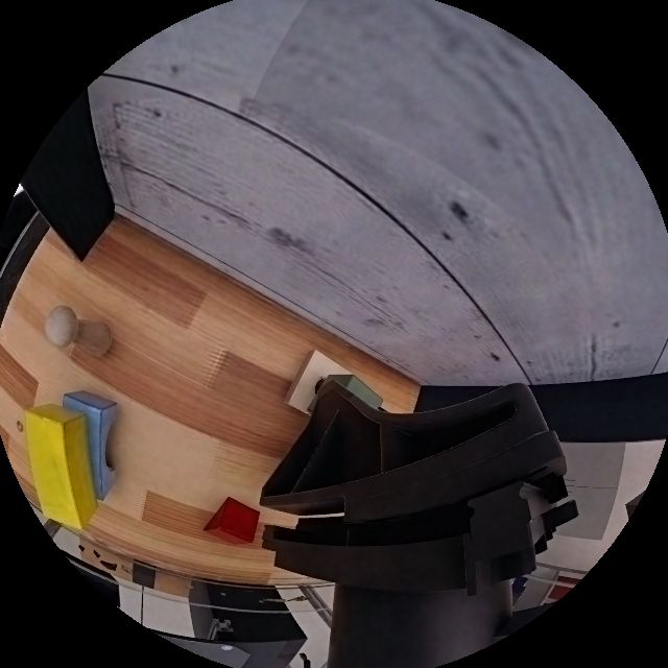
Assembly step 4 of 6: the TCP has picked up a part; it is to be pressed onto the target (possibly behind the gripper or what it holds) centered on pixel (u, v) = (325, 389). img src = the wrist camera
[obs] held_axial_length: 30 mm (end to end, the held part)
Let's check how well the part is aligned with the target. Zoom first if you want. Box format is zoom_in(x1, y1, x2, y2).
zoom_in(200, 310, 390, 500)
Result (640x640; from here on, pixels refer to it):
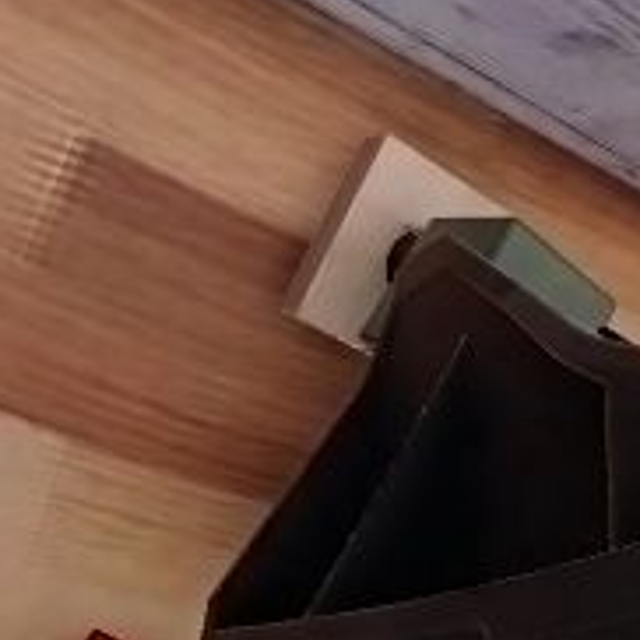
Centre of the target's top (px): (421, 267)
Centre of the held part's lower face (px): (446, 314)
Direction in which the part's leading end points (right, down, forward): [-0.51, 0.14, 0.85]
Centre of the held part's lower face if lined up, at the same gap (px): (456, 272)
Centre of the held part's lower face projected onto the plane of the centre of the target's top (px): (411, 305)
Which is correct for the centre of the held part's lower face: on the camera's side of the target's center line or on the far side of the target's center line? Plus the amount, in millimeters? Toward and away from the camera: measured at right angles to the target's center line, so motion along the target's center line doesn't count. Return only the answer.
Camera's side, 0.5 mm
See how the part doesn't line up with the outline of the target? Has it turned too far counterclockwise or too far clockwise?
clockwise
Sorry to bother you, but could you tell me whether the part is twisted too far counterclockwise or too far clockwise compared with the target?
Clockwise
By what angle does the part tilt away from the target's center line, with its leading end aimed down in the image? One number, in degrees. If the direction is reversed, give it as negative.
0.9
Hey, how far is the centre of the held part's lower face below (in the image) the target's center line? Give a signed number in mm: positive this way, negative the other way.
8.8
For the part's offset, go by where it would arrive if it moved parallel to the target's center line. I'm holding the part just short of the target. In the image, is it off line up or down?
down
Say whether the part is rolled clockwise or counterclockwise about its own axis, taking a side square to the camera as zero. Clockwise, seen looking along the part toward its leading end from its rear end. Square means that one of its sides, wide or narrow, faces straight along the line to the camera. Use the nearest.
Clockwise
